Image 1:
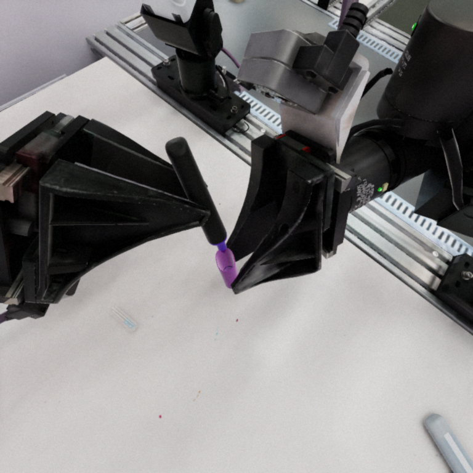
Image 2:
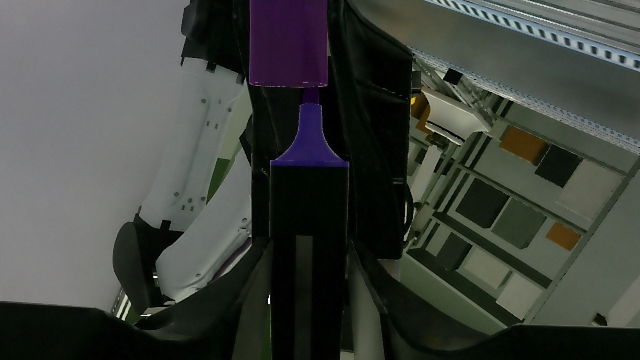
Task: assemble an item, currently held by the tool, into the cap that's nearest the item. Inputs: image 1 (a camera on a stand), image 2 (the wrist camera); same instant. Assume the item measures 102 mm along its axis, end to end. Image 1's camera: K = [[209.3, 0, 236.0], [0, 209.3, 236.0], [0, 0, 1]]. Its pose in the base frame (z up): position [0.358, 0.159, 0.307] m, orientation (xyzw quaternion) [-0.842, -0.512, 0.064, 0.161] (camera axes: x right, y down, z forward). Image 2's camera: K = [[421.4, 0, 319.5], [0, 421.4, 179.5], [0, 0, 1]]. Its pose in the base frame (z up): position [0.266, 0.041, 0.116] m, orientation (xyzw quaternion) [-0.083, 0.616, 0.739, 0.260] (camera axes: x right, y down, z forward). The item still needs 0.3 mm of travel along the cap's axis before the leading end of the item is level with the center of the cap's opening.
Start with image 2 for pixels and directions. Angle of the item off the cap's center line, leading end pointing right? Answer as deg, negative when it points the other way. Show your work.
Leading end at (311, 86)
50 mm back along its center line: (308, 229)
If it were straight, that would be at (309, 227)
The difference has a component of 1.3 px left
At about 2.81 px/mm, that's 1.3 / 2.81 = 0.5 mm
Its tail end leans asin(0.5 / 50) = 1° that way, so its leading end points right
Answer: +1

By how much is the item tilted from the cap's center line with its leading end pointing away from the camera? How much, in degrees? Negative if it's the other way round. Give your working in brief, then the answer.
If it were straight, the item would be seen about 84° from end-on
It's seen about 80° from end-on
Its tail end leans 84 - 80 = 4° towards the camera, so its leading end points away from the camera
Answer: +4

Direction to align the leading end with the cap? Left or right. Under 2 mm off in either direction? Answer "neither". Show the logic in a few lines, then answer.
Leading end at (311, 86), cap at (288, 84)
Gap along the axis ≈ 0.3 mm
Pushed straight in, it lands at (311, 85)
Its miss has a component of 23.0 px right
Scale that way ≈ 2.9 px/mm
Offset = 23.0 / 2.9 = 7.9 mm
Answer: left
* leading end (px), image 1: (224, 252)
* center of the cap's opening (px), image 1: (225, 259)
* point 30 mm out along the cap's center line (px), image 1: (217, 236)
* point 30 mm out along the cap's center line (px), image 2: (287, 171)
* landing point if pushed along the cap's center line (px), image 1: (224, 252)

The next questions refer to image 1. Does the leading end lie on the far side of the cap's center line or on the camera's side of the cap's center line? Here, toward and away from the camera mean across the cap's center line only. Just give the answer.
far side

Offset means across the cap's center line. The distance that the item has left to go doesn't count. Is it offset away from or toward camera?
Away
